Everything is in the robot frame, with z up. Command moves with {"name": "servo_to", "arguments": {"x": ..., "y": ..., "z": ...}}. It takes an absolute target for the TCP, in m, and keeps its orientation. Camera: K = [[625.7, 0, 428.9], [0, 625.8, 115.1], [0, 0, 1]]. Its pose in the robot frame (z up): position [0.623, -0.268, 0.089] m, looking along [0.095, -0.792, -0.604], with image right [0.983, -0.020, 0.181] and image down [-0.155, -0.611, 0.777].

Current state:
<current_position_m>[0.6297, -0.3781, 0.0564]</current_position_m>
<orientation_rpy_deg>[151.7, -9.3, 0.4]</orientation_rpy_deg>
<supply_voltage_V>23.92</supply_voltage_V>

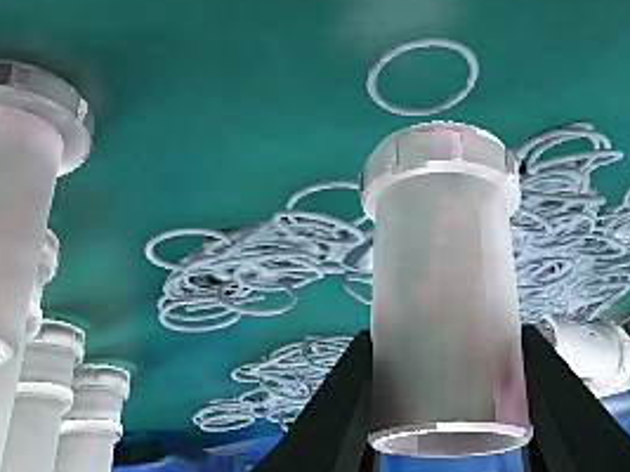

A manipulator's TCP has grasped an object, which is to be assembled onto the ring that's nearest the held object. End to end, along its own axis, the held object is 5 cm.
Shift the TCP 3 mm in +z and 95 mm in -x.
{"name": "servo_to", "arguments": {"x": 0.5347, "y": -0.3781, "z": 0.0594}}
